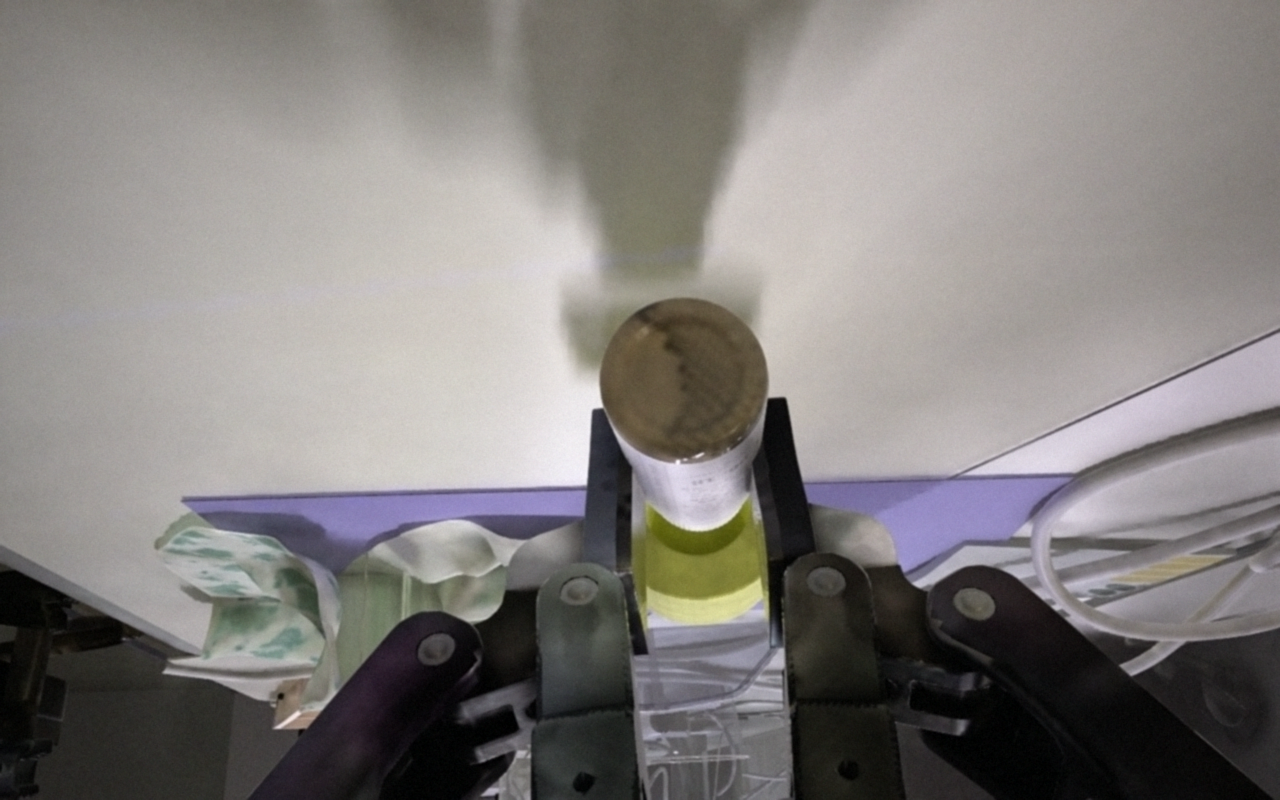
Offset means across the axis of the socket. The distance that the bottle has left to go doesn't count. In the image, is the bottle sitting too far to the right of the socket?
Yes
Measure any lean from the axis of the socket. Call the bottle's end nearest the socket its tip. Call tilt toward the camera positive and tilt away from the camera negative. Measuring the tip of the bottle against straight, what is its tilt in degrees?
-5°
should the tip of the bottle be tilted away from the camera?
no
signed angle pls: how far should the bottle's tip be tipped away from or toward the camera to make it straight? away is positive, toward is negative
-5°
